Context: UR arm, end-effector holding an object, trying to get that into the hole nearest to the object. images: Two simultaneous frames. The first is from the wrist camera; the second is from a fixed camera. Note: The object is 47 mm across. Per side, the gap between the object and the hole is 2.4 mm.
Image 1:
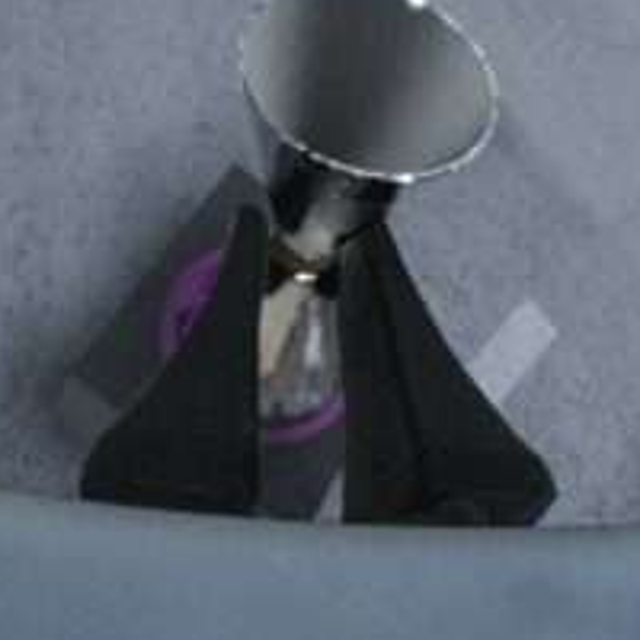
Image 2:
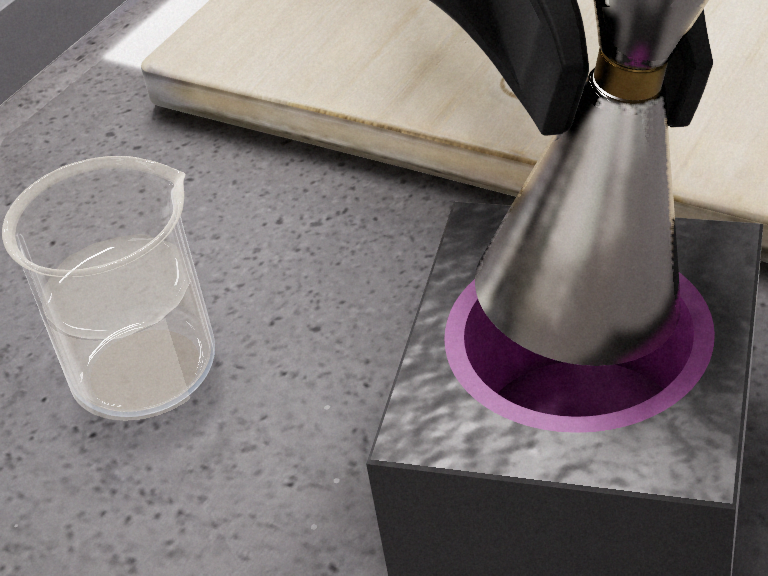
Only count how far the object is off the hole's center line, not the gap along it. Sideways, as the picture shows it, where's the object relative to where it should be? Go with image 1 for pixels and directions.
Too far left
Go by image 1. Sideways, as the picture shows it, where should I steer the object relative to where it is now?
Further right
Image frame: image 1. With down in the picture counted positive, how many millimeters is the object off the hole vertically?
5.4 mm
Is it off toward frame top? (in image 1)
No
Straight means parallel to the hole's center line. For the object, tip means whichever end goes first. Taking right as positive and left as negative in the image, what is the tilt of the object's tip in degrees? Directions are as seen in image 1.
11°
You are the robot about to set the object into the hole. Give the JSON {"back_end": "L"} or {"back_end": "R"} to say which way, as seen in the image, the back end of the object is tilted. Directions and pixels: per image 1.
{"back_end": "L"}
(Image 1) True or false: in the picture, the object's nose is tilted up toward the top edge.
False
